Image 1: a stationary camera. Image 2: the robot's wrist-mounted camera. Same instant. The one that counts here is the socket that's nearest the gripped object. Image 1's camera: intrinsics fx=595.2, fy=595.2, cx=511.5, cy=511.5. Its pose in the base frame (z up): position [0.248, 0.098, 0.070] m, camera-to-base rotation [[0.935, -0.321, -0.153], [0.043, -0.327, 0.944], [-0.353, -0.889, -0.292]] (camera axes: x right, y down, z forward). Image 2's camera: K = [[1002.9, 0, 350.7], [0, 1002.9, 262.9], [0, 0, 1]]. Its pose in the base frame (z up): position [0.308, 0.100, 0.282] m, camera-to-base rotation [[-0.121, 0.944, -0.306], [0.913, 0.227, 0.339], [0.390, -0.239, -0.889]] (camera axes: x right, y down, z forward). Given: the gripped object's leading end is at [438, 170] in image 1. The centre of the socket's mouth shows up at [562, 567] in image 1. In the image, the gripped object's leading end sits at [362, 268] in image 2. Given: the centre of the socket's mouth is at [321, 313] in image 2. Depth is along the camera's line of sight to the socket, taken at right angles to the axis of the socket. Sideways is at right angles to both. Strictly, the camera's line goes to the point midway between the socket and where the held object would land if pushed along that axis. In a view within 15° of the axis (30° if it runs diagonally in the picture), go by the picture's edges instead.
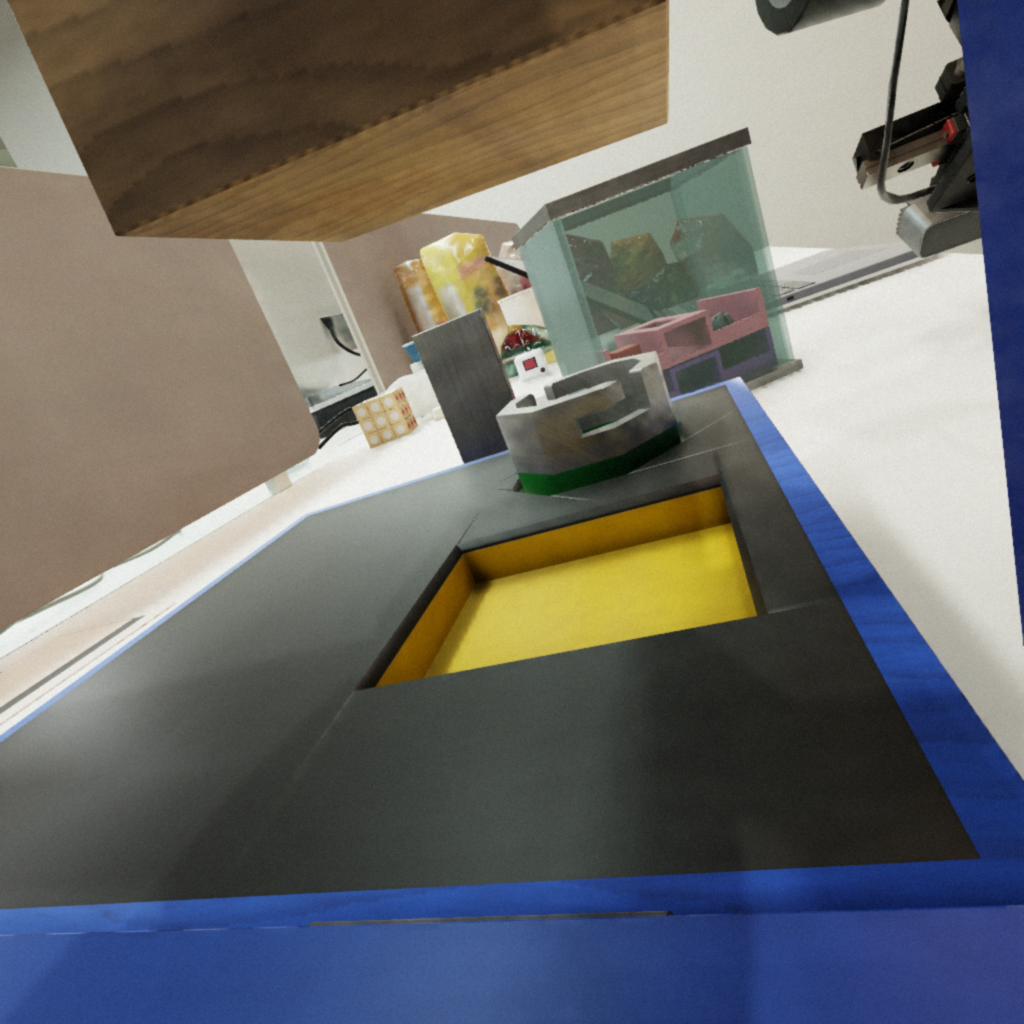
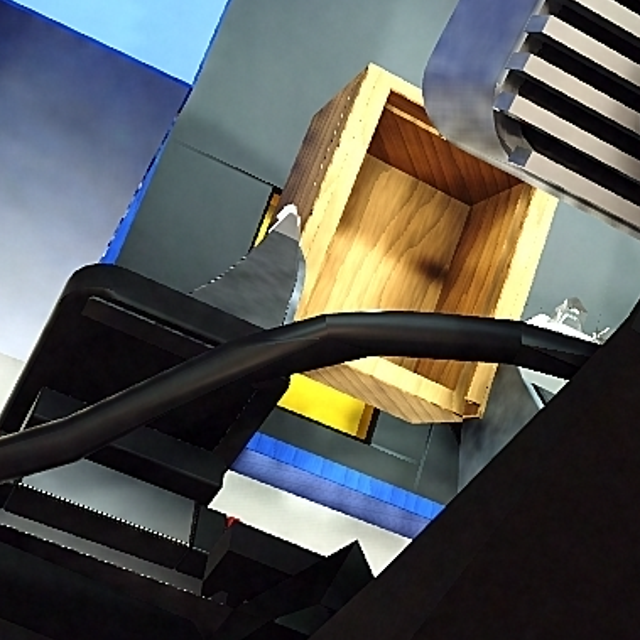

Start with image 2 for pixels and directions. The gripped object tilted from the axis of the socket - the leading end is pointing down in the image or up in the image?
Up

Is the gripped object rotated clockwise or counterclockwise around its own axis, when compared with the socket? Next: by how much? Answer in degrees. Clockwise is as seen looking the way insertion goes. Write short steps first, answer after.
Across its leading end, its midline runs from [268, 223] to [451, 310]
Matched to the socket, that would run from [268, 225] to [451, 309]
So it's rolled about 1° clockwise
=> Clockwise, 1°

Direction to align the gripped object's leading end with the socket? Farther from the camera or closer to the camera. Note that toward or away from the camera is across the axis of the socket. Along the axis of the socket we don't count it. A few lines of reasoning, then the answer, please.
Image 2: leading end at [362, 268], socket at [321, 313]
Image 1: leading end at [438, 170], socket at [562, 567]
Let g be the gap along the axis, d the offset away from image 2's camera, and s the offset downward in image 2
s ≈ -4.8 mm
In image 2 it looks 12.7 mm out along the axis: 0.41 g + 0.91 d + 0.02 s = 12.7
In image 1 it looks 49.1 mm out along the axis: 0.92 g + 0.34 d + 0.22 s = 49.1
Solving: g = 59.2 mm, d = -12.6 mm
=> Farther

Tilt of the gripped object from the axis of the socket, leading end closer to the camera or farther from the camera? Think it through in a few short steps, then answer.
Leading end at [362, 268]
30 mm back along its center line: [420, 243]
If it were straight, that would be at [424, 231]
The difference has a component of 9.9 px closer to the camera
At about 4.46 px/mm, that's 9.9 / 4.46 = 2.2 mm
Its tail end leans asin(2.2 / 30) = 4° that way, so its leading end points farther from the camera
=> Farther
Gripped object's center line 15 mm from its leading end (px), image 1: [396, 22]
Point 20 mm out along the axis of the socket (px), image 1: [521, 460]
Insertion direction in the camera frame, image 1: [0.35, 0.89, 0.29]
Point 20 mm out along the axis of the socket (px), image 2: [349, 298]
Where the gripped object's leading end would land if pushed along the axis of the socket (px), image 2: [274, 319]
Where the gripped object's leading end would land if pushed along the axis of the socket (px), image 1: [594, 595]

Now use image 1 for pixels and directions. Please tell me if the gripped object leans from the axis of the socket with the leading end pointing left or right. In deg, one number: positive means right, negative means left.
-5

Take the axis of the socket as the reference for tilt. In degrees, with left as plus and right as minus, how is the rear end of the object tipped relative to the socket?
-5°
